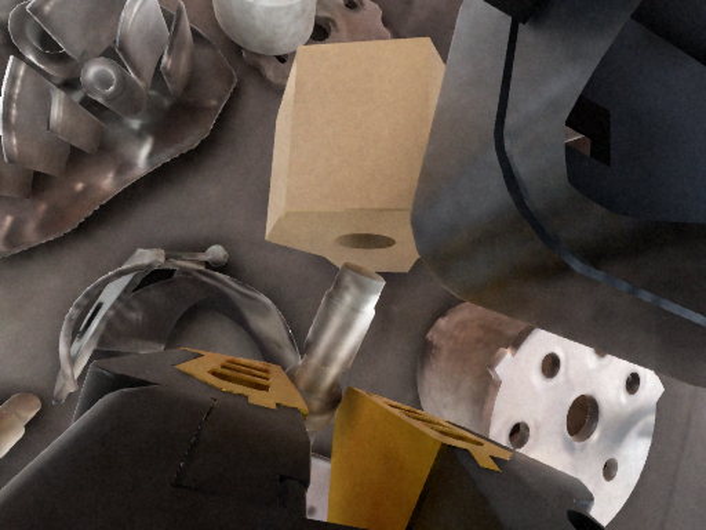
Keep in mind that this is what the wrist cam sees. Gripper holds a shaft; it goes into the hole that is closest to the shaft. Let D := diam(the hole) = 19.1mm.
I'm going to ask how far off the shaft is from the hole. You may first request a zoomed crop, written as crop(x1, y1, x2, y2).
crop(210, 130, 530, 450)
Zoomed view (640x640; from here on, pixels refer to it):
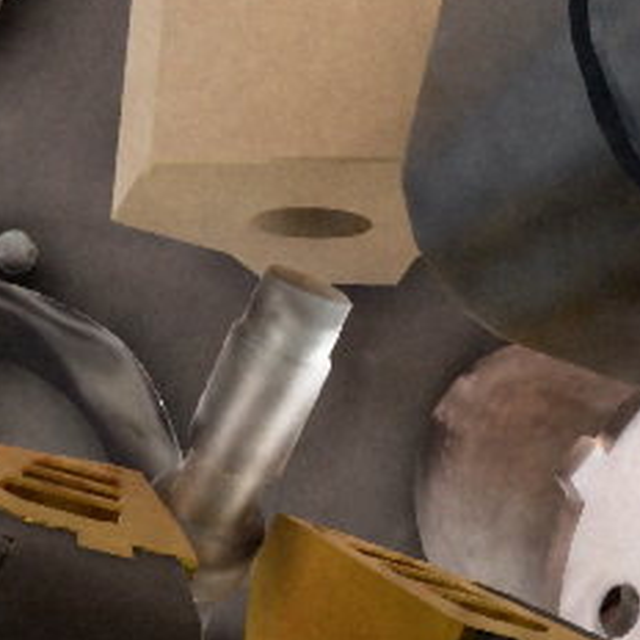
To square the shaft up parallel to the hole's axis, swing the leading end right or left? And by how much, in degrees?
22° left
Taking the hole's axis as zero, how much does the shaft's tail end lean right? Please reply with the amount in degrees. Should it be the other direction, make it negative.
-22
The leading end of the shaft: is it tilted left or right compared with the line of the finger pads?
Right
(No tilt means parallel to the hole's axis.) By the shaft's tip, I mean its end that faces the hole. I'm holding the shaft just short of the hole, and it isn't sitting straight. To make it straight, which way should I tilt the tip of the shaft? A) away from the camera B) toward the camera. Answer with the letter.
A
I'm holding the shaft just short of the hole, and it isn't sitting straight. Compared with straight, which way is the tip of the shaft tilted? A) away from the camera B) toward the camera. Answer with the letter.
B
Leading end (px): [309, 282]
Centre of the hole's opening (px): [310, 224]
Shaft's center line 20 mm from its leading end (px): [257, 400]
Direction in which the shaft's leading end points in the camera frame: [0.40, -0.90, -0.16]
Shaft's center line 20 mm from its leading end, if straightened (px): [304, 421]
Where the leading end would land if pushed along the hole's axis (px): [312, 221]
